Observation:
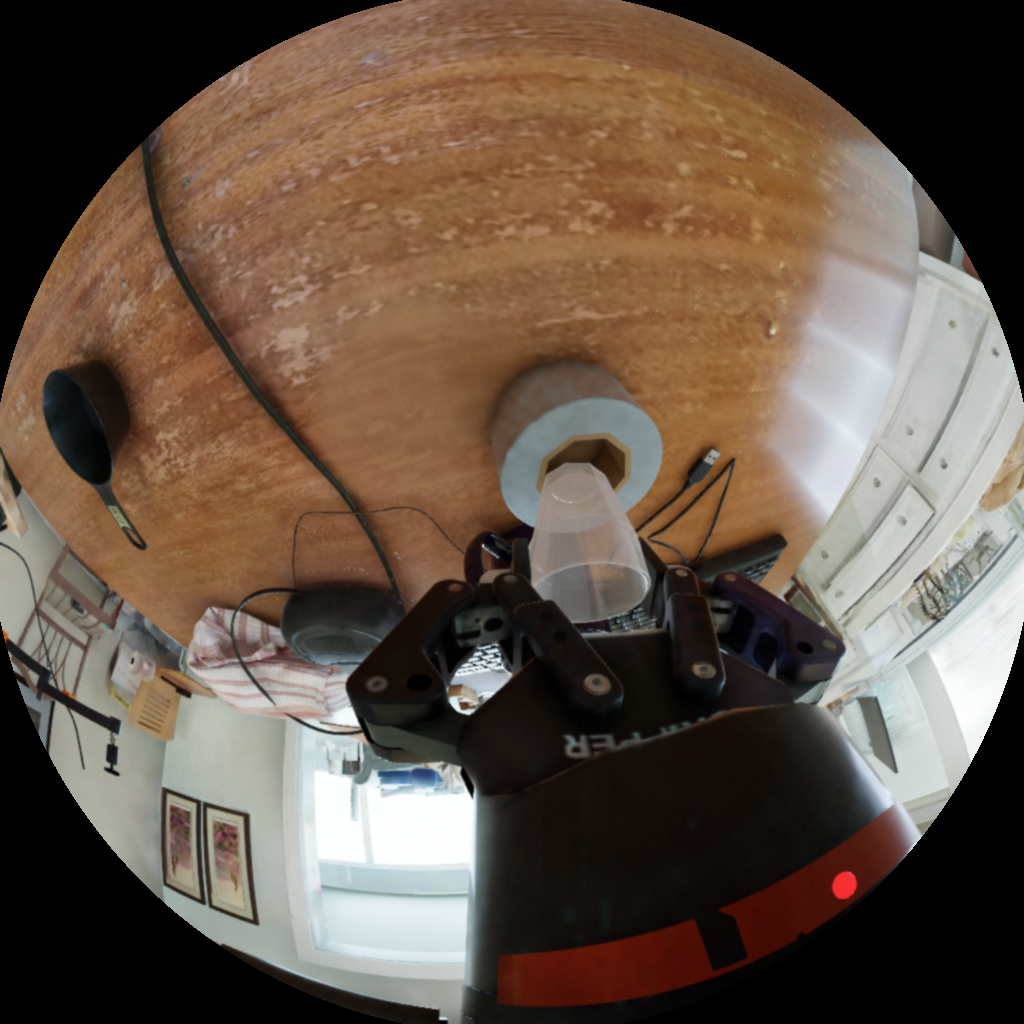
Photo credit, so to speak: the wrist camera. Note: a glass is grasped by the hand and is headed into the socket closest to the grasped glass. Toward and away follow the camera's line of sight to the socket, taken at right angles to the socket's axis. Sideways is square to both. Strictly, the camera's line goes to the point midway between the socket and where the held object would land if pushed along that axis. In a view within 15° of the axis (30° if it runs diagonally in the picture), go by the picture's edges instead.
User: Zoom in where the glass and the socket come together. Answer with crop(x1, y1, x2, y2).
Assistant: crop(490, 410, 720, 640)
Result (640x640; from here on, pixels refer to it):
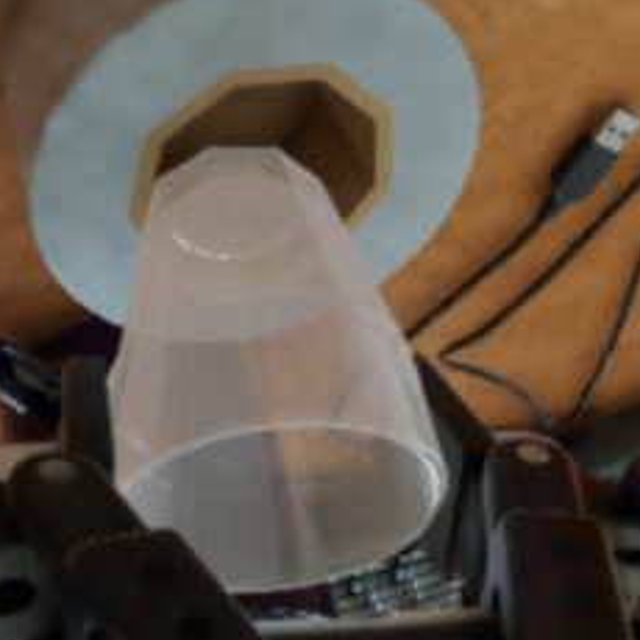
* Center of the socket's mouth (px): (266, 180)
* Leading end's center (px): (234, 211)
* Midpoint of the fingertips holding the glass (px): (241, 401)
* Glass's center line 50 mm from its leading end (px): (267, 440)
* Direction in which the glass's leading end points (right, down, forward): [0.01, -0.74, 0.67]
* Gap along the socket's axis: 8.7 mm
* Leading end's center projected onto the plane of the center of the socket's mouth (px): (222, 181)
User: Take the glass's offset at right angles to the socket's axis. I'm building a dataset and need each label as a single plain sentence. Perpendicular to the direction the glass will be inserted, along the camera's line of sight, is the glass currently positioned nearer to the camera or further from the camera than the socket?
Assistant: It is positioned nearer to the camera.
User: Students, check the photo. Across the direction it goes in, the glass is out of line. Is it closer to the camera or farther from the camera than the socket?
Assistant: Closer
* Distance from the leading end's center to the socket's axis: 9.1 mm
